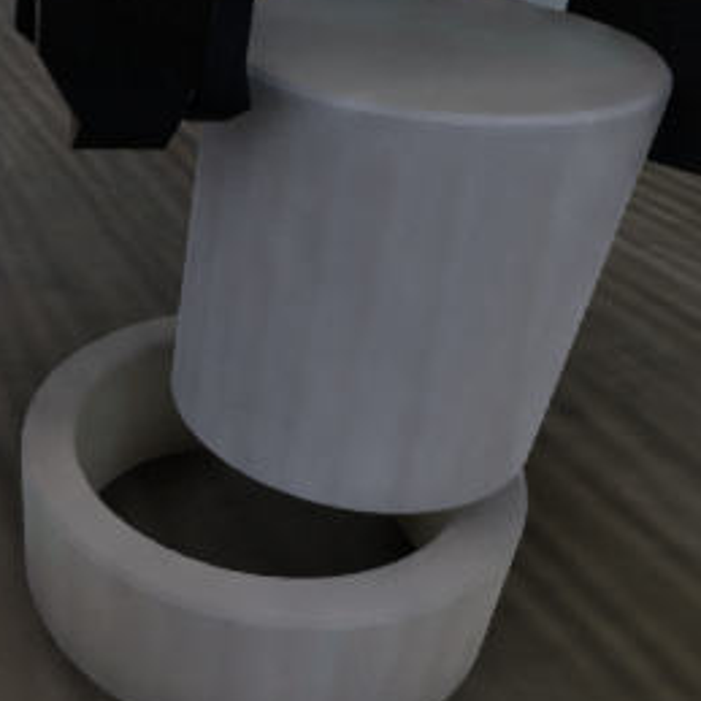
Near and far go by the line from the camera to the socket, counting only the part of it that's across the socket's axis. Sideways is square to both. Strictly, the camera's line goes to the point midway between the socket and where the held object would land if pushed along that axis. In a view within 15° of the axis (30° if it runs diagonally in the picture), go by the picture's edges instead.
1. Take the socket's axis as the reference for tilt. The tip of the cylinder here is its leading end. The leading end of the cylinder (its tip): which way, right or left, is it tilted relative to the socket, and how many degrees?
Left, 2°
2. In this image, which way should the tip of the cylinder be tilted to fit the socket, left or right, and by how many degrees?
Right, 2 degrees
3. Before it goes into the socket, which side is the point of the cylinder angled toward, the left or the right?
It's angled toward the left.
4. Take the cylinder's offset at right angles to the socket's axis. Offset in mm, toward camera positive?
-4.1 mm
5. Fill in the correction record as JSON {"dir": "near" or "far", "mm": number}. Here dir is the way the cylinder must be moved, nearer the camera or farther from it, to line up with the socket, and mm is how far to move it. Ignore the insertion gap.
{"dir": "near", "mm": 4.1}
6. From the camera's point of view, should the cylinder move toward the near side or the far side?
Toward the near side.
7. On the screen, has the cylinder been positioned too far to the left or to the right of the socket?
It has been positioned too far to the right.
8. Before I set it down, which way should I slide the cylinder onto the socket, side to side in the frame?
Left
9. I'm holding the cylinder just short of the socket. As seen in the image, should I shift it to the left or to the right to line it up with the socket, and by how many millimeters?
To the left, 5.9 mm
